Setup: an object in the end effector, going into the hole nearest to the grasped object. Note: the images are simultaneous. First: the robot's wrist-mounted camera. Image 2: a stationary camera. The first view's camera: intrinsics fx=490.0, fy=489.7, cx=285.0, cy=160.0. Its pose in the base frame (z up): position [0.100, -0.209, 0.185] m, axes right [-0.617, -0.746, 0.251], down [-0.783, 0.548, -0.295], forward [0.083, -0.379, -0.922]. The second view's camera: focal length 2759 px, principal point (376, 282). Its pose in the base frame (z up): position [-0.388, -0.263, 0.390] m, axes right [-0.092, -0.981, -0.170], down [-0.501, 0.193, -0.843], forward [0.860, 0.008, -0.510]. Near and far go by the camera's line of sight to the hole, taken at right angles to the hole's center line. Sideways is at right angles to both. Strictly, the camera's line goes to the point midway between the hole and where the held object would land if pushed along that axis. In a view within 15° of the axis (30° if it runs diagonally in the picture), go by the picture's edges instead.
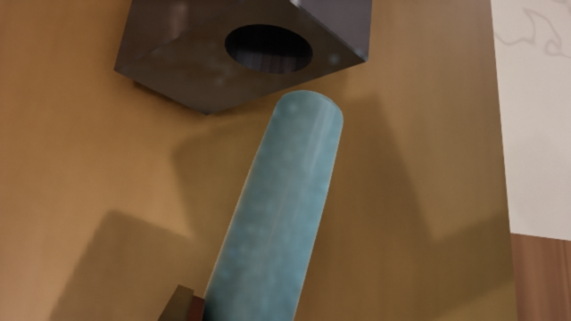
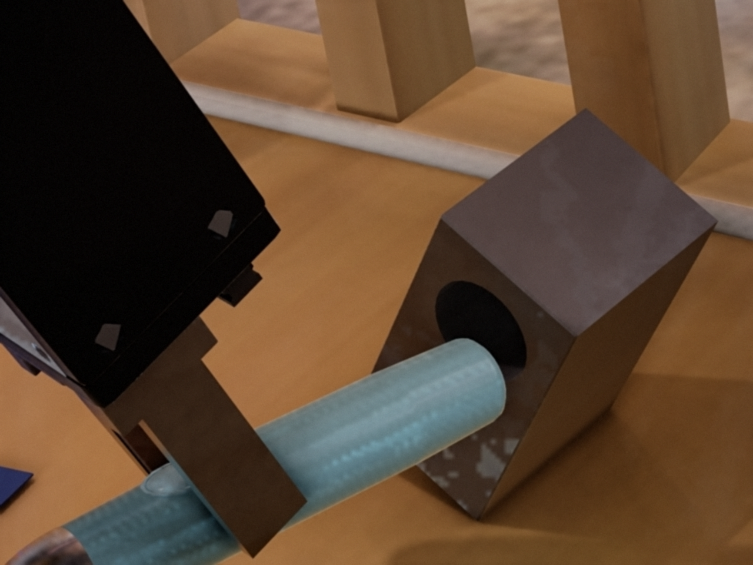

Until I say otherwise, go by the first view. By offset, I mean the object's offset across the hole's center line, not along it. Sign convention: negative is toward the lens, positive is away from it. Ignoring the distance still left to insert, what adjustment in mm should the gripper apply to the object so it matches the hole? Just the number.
-0.7
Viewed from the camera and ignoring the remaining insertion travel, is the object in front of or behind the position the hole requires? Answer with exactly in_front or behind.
behind
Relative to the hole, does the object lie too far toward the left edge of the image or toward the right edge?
It lies too far toward the right edge.
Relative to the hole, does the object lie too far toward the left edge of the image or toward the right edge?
It lies too far toward the right edge.
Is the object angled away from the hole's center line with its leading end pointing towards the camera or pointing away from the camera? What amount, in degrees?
7 degrees away
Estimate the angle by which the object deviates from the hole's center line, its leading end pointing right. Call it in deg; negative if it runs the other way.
10
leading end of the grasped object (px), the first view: (311, 107)
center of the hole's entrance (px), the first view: (268, 51)
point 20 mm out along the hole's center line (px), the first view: (259, 111)
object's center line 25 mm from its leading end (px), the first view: (288, 182)
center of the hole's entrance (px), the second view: (480, 331)
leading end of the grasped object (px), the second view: (483, 375)
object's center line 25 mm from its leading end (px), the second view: (393, 419)
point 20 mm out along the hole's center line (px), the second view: (423, 376)
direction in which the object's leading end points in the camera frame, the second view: [0.79, -0.36, 0.50]
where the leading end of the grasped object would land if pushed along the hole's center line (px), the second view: (528, 339)
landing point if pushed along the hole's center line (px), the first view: (317, 58)
